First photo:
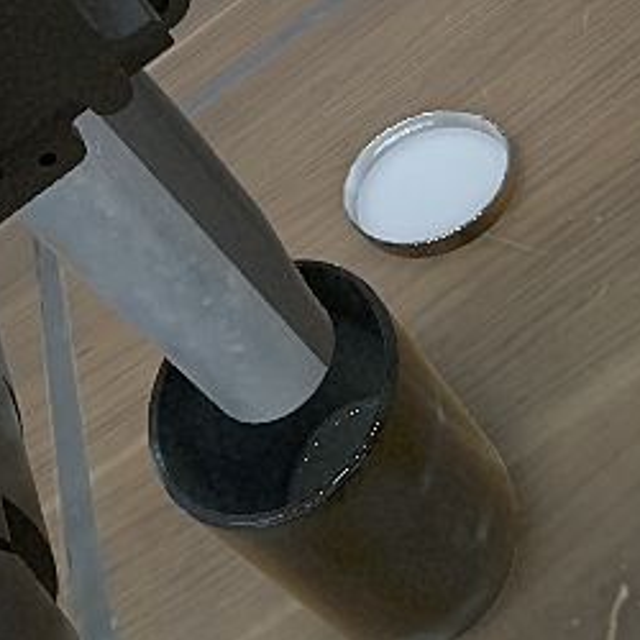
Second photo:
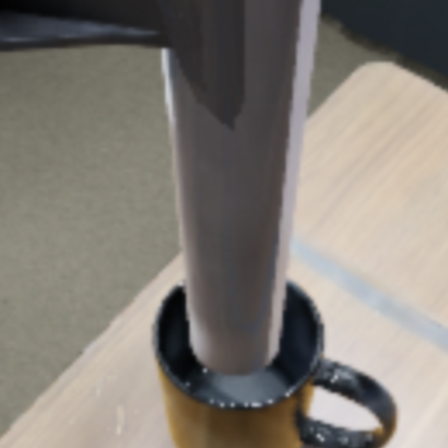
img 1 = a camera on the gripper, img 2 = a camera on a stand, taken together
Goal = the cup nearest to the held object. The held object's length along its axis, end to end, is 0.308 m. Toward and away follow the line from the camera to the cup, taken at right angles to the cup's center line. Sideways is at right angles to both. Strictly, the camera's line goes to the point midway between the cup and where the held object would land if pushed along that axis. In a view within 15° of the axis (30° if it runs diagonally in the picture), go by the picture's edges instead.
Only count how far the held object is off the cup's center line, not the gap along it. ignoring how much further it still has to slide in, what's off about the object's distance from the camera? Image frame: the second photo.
it's too close
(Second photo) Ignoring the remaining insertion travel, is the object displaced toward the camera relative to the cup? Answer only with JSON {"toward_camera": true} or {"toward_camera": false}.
{"toward_camera": true}
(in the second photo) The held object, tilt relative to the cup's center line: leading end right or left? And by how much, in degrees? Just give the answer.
0°
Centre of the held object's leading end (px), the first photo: (271, 355)
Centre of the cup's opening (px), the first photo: (261, 376)
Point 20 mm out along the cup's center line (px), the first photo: (229, 343)
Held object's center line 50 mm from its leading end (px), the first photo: (187, 266)
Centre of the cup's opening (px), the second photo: (239, 332)
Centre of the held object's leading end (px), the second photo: (235, 339)
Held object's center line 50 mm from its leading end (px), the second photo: (236, 278)
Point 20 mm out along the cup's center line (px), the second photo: (239, 309)
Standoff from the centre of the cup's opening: 0.0028 m
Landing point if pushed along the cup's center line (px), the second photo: (235, 342)
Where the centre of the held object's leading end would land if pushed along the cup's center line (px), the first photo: (275, 360)
